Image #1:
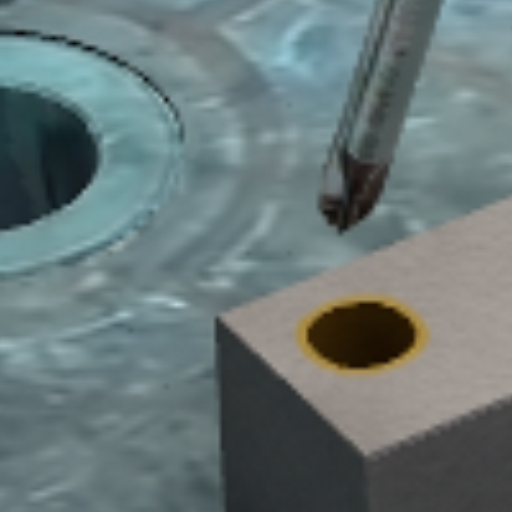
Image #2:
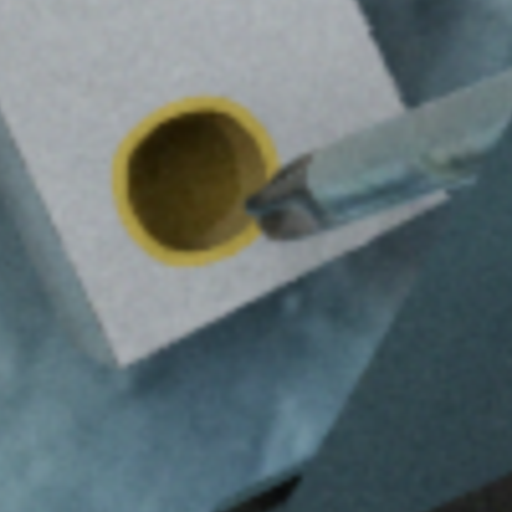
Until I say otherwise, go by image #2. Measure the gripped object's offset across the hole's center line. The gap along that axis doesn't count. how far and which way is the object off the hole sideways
2.4 mm right
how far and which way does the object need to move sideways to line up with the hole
2.4 mm left
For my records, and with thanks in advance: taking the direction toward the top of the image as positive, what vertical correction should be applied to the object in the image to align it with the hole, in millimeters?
+2.0 mm
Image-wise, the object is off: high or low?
Low
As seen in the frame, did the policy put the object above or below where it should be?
Below
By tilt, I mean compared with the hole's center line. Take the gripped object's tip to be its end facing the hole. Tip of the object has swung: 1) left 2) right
1
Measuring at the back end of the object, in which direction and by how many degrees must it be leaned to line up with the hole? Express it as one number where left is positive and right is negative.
+17°
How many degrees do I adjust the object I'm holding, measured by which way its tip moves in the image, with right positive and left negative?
17°
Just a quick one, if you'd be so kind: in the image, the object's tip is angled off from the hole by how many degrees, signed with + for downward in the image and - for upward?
+11°
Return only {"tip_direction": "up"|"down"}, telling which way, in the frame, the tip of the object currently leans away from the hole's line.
{"tip_direction": "down"}
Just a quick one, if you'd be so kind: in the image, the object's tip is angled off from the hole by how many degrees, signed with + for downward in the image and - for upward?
+11°
